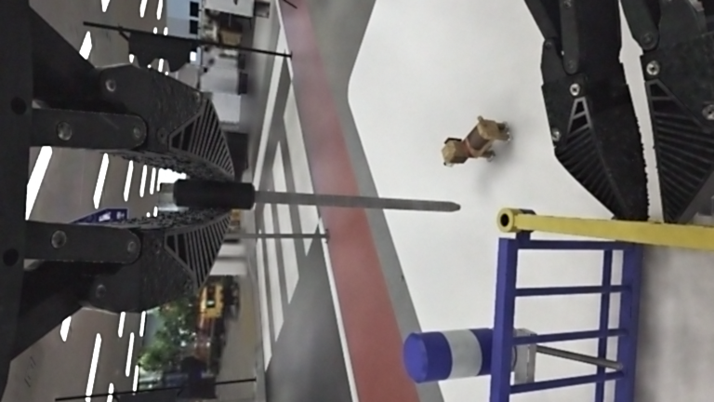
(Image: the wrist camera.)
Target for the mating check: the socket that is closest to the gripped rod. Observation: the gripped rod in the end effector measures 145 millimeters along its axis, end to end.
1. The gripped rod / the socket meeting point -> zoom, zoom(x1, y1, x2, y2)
zoom(410, 140, 550, 280)
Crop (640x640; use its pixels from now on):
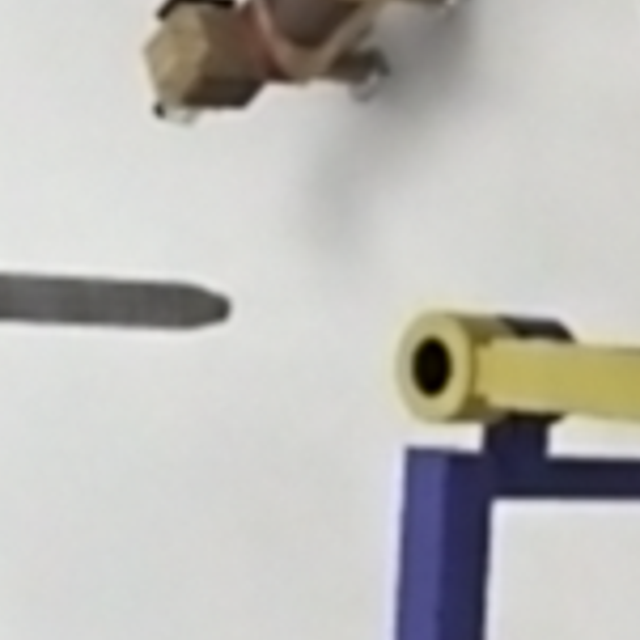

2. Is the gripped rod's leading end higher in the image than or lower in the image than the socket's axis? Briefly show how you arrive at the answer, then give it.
Leading end at (224, 308), socket at (431, 366)
Gap along the axis ≈ 26.9 mm
Pushed straight in, it lands at (407, 317)
Its miss has a component of 48.5 px toward the top of the picture
Scale that way ≈ 8.07 px/mm
Offset = 48.5 / 8.07 = 6.0 mm
Answer: higher

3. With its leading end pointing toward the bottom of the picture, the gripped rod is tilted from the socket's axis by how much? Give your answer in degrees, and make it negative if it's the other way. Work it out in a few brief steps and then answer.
Leading end at (224, 308)
20 mm back along its center line: (74, 301)
If it were straight, that would be at (79, 302)
The difference has a component of 1.1 px toward the top of the picture
At about 8.55 px/mm, that's 1.1 / 8.55 = 0.1 mm
Its back end leans asin(0.1 / 20) = 0° that way
Answer: 0

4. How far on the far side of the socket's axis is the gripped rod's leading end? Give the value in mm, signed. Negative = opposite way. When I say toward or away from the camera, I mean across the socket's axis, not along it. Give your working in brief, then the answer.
Leading end at (224, 308), socket at (431, 366)
Gap along the axis ≈ 26.9 mm
Pushed straight in, it lands at (407, 317)
Its miss has a component of 25.7 px further from the camera
Scale that way ≈ 5.4 px/mm
Offset = 25.7 / 5.4 = 4.8 mm
Answer: +4.8

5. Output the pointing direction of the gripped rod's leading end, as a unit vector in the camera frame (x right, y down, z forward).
[0.95, 0.05, 0.31]
